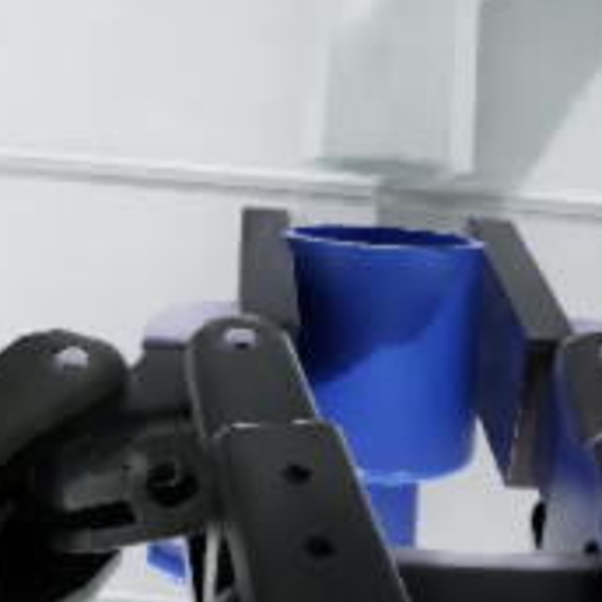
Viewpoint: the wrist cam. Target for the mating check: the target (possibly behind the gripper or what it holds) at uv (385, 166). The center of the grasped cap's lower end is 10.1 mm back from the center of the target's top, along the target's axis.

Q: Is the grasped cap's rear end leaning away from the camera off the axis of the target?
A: yes
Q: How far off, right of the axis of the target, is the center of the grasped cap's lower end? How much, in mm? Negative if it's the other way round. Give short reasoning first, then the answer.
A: Leading end at [381, 235], target at [385, 166]
Gap along the axis ≈ 10.1 mm
Pushed straight on, it lands at [385, 166]
Its miss has a component of 0.1 px left
Scale that way ≈ 6.81 px/mm
Offset = 0.1 / 6.81 = 0.0 mm
Answer: 0.0
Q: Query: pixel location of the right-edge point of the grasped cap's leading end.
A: [488, 242]
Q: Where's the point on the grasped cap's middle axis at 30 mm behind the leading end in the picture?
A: [372, 445]
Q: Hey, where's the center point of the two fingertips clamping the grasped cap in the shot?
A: [368, 273]
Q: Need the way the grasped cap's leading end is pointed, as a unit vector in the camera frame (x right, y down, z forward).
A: [0.05, -1.00, 0.06]
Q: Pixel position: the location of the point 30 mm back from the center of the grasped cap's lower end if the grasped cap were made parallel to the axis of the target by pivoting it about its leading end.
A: [368, 452]
